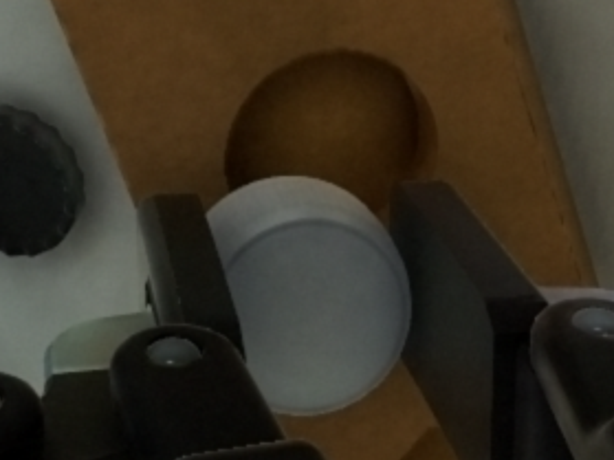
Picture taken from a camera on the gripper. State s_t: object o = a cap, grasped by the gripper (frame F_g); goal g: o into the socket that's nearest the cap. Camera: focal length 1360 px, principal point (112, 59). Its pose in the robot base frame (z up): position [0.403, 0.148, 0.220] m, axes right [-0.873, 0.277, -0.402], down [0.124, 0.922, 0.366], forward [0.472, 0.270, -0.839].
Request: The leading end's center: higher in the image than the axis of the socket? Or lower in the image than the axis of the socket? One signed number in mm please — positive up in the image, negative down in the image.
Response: -11
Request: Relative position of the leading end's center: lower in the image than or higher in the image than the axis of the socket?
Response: Lower
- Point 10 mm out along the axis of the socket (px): (353, 179)
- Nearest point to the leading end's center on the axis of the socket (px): (366, 194)
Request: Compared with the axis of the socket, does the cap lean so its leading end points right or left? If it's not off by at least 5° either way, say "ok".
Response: ok
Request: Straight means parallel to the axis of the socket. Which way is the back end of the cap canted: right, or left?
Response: It's canted left.
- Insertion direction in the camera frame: [-0.12, -0.25, 0.96]
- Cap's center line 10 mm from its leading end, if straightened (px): (306, 315)
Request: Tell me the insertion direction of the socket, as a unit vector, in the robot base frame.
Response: [0.53, 0.00, -0.85]
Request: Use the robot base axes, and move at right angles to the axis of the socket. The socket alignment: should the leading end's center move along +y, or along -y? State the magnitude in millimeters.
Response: -y, 8 mm
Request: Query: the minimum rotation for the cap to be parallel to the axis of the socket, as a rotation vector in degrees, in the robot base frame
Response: [-5, -1, -3]
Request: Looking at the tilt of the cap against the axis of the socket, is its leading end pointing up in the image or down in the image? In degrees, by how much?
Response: Down, 5°
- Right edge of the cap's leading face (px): (394, 278)
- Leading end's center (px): (286, 282)
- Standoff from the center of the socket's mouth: 16 mm
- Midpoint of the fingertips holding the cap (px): (291, 262)
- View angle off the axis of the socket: 24°
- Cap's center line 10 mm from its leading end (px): (303, 309)
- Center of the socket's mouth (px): (332, 155)
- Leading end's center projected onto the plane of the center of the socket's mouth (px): (259, 237)
